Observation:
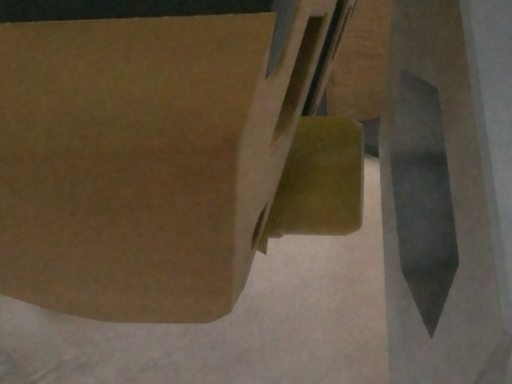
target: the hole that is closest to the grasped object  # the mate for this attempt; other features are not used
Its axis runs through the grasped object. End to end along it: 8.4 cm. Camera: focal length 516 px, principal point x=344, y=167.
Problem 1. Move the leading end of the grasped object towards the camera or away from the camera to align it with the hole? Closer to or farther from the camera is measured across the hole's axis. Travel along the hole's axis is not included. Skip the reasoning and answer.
towards
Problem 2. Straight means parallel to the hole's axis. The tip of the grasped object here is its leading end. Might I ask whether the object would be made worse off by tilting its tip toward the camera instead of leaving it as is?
Yes
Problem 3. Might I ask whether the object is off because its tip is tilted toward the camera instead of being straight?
Yes
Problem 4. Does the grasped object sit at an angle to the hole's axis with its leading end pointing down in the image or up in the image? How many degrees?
5° down
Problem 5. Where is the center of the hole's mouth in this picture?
x=416, y=197
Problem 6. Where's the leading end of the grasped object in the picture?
x=362, y=176
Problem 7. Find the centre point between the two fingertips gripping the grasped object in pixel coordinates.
x=208, y=242
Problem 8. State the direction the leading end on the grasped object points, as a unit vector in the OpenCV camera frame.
[1.00, 0.02, -0.06]
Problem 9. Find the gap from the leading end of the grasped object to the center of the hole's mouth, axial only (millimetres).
5.8
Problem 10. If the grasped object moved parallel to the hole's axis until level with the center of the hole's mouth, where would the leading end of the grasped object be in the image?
x=407, y=173
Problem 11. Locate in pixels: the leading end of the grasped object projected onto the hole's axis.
x=368, y=200
